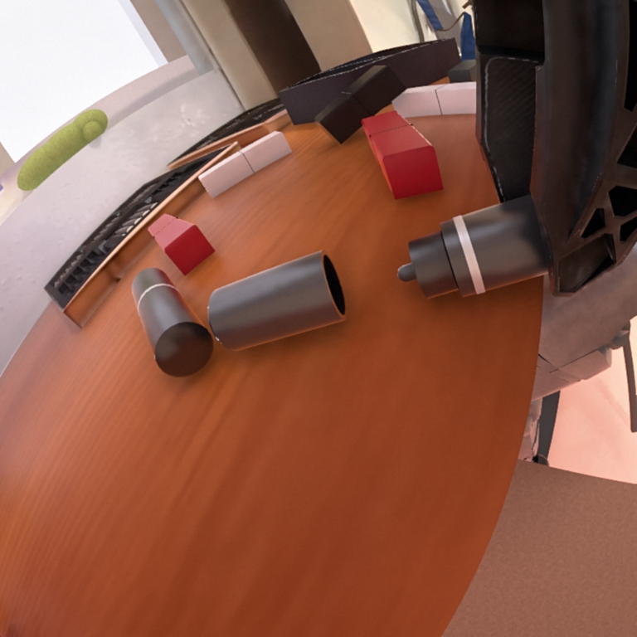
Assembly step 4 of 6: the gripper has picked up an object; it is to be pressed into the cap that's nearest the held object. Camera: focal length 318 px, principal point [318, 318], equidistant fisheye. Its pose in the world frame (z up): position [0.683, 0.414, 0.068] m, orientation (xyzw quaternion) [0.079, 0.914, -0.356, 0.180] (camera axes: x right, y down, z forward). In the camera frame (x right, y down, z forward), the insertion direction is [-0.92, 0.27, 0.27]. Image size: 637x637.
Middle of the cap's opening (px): [334, 284]
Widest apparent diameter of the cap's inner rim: 63 px
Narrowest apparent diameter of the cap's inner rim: 12 px

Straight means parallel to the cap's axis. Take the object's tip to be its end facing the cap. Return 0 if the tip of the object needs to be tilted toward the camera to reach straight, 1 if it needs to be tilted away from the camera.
0
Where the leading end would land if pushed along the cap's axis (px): [339, 294]

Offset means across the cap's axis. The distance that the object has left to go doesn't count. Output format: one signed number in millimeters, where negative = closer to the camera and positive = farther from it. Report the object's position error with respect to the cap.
2

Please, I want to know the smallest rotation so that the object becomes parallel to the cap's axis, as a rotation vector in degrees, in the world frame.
[0, -10, 10]

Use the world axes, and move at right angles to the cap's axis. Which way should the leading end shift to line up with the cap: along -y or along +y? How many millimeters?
0 mm
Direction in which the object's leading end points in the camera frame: [-0.83, 0.24, 0.50]
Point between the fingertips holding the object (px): [531, 258]
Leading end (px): [397, 276]
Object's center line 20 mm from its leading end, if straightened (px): [463, 257]
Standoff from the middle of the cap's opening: 18 mm
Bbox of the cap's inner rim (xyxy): [322, 254, 345, 315]
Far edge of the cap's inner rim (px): [340, 283]

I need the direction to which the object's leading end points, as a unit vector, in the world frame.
[0.97, -0.17, -0.17]

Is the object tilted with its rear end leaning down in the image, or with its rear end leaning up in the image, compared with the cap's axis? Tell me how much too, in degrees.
1° up

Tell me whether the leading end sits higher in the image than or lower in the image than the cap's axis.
Lower

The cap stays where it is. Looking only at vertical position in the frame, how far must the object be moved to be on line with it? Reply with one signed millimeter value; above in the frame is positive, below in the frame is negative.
+3 mm

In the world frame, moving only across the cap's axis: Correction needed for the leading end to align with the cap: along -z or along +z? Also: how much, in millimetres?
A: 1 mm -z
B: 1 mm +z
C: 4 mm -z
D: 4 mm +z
D
